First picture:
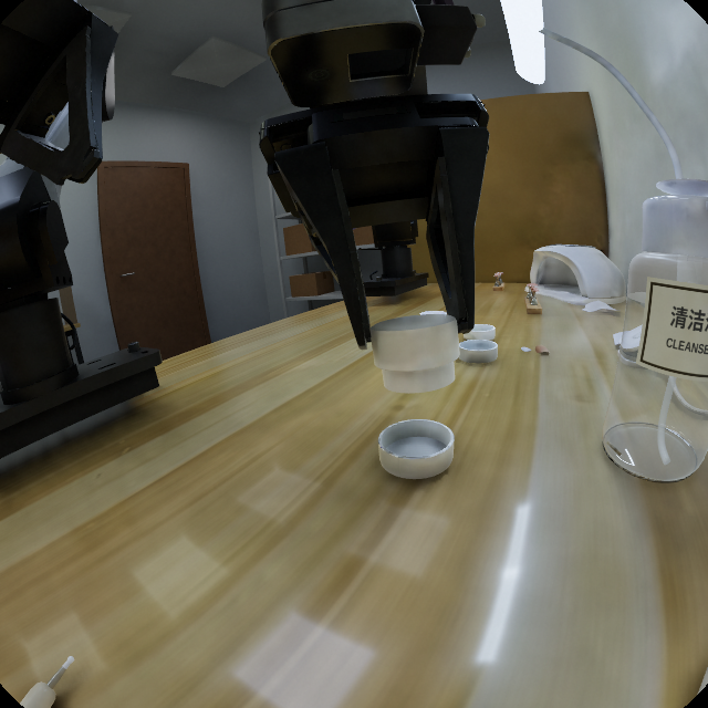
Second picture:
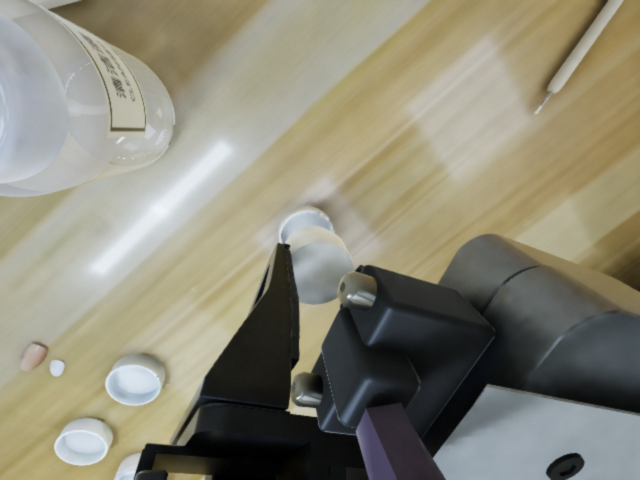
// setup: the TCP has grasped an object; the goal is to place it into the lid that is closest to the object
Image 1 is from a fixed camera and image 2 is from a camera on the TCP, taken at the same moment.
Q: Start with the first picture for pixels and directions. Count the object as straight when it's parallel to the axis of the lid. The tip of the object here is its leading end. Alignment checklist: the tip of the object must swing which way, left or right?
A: left
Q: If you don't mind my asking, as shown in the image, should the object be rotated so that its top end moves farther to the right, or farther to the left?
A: Its top end should move 3° farther to the right.
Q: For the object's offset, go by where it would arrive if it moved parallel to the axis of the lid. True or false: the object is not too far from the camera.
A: True
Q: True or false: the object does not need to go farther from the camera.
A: False
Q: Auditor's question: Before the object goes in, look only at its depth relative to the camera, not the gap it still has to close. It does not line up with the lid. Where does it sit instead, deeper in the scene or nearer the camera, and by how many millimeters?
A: Nearer the camera, 1.8 mm
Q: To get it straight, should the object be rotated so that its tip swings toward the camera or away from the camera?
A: Away from the camera
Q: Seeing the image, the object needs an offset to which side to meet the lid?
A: The left
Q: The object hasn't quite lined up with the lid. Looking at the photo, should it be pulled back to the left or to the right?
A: It should be pulled back to the left.
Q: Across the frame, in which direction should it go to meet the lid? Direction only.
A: left
